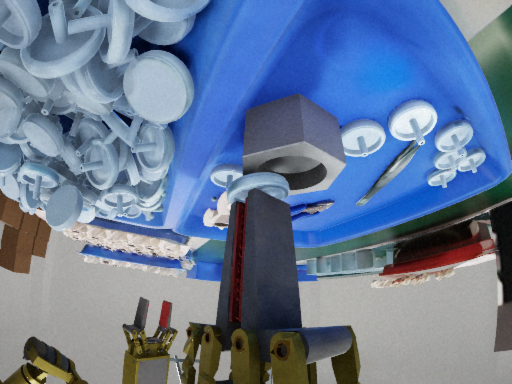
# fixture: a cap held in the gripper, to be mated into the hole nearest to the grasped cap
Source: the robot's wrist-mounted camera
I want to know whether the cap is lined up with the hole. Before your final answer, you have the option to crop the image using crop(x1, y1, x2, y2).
crop(150, 60, 410, 320)
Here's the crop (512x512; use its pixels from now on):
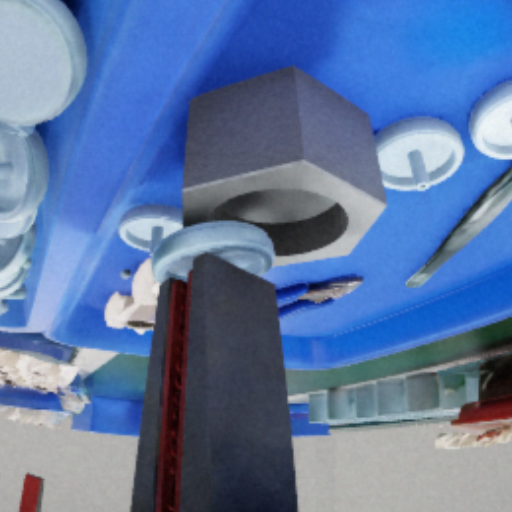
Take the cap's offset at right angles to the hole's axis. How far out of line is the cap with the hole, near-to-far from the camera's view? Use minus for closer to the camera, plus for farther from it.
+2.0 mm
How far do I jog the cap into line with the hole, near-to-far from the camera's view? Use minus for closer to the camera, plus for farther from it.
-2.0 mm
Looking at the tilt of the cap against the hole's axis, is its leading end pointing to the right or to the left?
left
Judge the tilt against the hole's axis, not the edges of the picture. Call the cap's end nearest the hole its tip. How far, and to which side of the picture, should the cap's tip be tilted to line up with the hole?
10° to the right
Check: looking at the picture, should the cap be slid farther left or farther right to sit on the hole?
Farther right
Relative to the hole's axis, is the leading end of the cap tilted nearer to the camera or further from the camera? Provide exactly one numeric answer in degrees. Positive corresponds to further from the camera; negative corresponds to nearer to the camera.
-1
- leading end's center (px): (211, 248)
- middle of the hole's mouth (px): (278, 227)
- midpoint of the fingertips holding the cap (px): (217, 295)
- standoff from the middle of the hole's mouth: 5.4 mm
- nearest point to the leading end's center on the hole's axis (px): (278, 245)
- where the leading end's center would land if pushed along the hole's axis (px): (211, 230)
